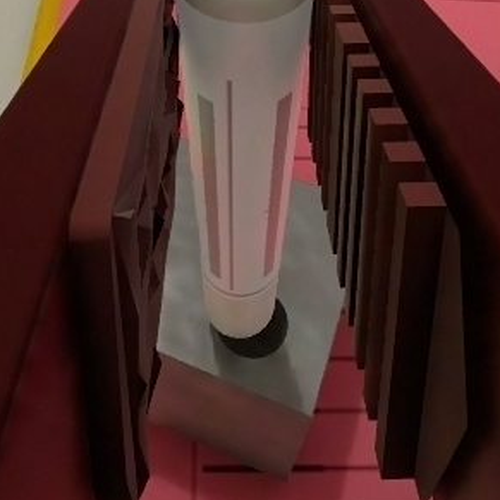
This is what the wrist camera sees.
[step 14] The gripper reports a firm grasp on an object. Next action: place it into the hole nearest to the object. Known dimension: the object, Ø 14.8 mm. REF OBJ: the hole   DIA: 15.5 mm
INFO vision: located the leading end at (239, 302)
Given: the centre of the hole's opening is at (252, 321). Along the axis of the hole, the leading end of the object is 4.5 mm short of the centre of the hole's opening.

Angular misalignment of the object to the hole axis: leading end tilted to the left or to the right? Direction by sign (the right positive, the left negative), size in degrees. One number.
3

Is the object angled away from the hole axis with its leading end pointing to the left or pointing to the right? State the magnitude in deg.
3 degrees right

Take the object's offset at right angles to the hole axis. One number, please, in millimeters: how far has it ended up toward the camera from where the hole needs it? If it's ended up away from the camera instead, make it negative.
-1 mm

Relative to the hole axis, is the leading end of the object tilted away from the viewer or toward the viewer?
away
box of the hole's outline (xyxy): [216, 286, 288, 358]
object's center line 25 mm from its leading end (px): (240, 257)
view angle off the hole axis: 25 degrees
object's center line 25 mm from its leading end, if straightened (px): (250, 240)
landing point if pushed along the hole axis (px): (238, 312)
